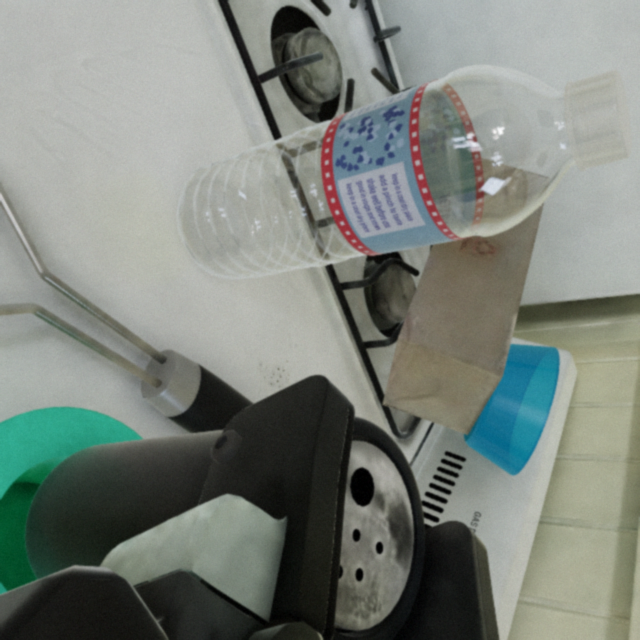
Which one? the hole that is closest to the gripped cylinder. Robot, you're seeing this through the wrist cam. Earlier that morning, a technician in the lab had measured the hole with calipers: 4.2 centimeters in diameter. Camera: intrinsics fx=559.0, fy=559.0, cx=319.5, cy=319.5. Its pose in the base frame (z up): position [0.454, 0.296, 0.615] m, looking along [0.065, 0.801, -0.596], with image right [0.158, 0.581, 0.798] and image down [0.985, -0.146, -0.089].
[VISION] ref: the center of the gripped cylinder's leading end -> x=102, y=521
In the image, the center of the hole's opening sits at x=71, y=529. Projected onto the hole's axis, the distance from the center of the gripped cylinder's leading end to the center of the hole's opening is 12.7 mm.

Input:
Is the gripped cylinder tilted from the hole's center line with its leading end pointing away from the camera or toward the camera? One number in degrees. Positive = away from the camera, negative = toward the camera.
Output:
4
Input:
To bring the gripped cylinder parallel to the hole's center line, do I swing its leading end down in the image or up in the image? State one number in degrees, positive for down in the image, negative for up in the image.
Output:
10
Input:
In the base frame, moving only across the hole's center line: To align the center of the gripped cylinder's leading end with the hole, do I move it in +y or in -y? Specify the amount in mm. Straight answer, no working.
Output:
-y, 2.5 mm
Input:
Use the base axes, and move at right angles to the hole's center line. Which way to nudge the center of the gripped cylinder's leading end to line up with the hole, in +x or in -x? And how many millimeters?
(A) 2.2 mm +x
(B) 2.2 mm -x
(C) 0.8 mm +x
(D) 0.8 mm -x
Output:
D
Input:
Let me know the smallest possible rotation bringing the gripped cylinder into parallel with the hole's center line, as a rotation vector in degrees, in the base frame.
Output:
[-4, -9, -1]
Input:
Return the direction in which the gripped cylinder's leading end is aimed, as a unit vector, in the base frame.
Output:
[0.15, 0.08, -0.99]
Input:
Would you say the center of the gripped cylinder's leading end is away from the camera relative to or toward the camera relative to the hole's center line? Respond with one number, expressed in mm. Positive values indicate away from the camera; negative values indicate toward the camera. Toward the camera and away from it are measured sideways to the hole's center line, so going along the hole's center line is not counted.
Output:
2.6
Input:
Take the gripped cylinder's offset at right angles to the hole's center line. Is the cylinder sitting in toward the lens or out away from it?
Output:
out
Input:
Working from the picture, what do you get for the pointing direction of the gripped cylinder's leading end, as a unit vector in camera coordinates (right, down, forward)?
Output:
[-0.72, 0.22, 0.66]
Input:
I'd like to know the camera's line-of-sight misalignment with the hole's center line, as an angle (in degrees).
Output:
25 degrees
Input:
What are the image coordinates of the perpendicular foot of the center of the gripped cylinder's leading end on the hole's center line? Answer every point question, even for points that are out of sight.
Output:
x=92, y=522
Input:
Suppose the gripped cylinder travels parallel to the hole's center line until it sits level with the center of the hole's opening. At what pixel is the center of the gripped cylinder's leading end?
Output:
x=80, y=528
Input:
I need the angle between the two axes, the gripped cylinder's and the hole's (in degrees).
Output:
10 degrees
